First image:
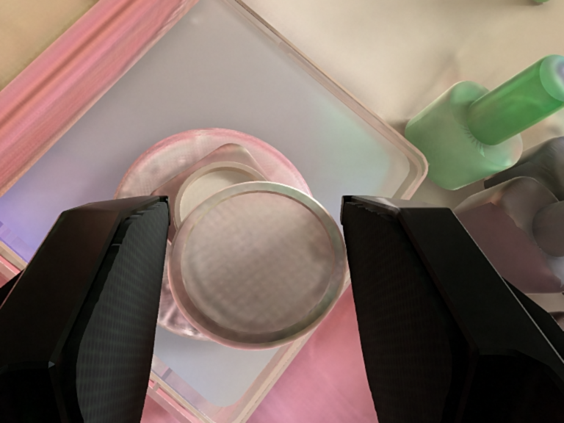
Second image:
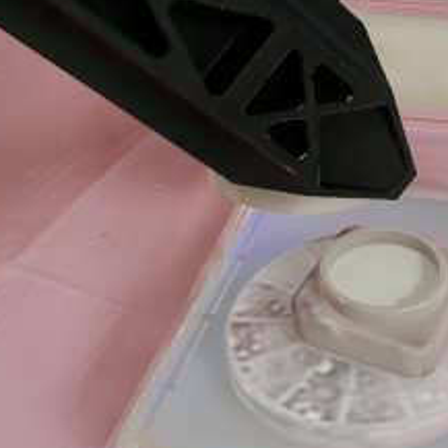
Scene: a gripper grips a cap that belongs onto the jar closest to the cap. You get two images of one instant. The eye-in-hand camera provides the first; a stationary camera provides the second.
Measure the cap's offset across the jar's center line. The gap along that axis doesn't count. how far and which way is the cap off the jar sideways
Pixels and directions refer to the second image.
15.0 mm left
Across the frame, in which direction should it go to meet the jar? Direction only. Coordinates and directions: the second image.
right
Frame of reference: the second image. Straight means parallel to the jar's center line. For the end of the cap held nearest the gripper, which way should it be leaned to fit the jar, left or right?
left
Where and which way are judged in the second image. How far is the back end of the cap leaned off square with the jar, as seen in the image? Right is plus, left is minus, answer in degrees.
4.1°
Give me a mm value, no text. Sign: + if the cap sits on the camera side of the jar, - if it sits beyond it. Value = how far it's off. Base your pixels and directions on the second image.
9.3
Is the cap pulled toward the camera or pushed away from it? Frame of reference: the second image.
pulled
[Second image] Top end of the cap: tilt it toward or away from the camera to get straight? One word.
toward
